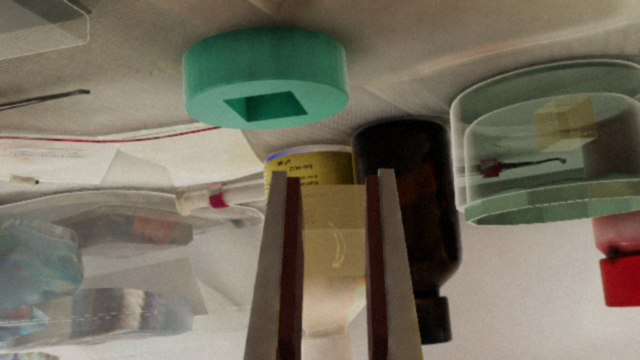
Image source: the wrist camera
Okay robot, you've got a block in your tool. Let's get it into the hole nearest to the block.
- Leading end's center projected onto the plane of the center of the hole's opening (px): [324, 97]
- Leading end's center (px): [333, 209]
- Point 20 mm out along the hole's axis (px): [272, 178]
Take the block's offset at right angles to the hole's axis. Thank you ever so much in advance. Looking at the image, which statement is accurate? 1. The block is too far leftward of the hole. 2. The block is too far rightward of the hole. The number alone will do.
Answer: 2
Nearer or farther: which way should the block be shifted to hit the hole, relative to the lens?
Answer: Farther
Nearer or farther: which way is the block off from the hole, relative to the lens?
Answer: Nearer
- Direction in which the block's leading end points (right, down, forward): [0.00, -0.76, 0.65]
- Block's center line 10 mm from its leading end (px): [333, 240]
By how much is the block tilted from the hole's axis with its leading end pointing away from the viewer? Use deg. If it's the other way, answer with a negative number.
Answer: 29
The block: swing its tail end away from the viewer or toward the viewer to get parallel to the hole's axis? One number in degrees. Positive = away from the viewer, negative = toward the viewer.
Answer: 29
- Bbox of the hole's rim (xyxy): [222, 90, 308, 122]
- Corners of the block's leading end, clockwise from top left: [300, 184], [366, 183], [363, 231], [303, 232]
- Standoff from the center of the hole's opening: 31 mm
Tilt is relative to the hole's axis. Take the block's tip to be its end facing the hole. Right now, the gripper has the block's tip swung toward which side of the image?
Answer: Right
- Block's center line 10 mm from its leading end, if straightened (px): [336, 247]
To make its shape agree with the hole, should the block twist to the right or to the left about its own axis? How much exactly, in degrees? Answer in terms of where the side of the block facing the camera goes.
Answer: 11 degrees left
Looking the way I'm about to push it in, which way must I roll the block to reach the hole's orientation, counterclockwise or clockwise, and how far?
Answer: Counterclockwise, 11°.
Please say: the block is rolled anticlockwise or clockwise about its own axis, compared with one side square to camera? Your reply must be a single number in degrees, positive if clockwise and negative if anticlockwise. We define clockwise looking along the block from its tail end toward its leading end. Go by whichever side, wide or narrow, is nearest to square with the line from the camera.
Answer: 0
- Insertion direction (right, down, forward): [-0.08, -0.98, 0.19]
